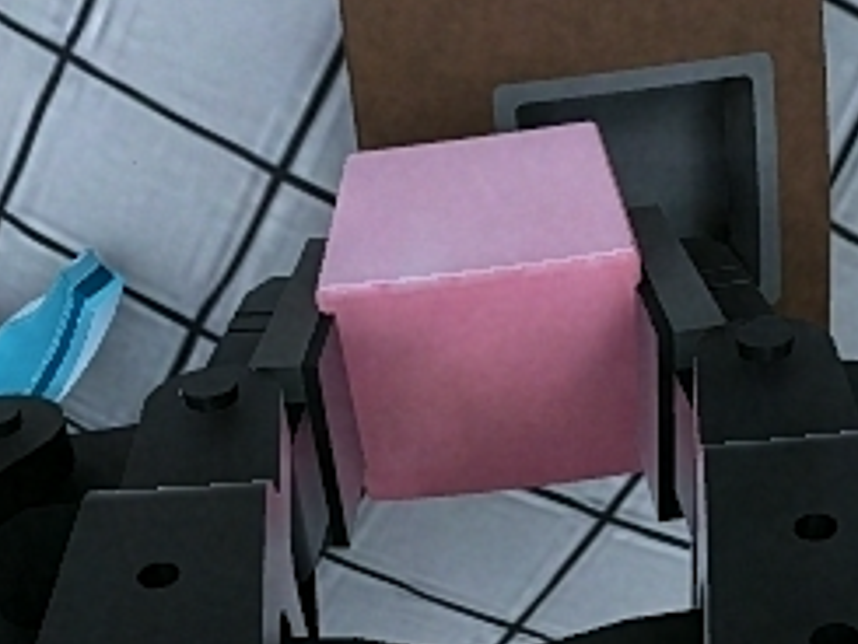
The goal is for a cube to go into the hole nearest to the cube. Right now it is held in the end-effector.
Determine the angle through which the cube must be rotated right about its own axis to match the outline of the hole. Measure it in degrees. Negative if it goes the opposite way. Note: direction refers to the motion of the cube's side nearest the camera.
2
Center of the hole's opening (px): [644, 202]
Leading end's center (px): [485, 239]
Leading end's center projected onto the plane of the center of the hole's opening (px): [485, 224]
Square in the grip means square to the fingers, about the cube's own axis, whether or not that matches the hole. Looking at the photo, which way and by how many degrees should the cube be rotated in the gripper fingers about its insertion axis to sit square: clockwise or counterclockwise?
clockwise, 2°
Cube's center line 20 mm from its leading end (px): [490, 326]
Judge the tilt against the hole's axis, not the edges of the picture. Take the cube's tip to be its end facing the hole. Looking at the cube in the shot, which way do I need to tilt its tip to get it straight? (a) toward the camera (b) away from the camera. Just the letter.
b
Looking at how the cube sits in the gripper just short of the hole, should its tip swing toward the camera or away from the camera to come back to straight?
Its tip should swing 11° away from the camera.
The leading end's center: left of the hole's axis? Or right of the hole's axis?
Left
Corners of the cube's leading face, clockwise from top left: [345, 151], [596, 117], [613, 315], [385, 343]
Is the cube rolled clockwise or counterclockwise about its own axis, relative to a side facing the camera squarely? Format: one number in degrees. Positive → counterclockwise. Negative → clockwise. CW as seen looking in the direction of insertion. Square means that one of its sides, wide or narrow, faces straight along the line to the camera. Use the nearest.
4
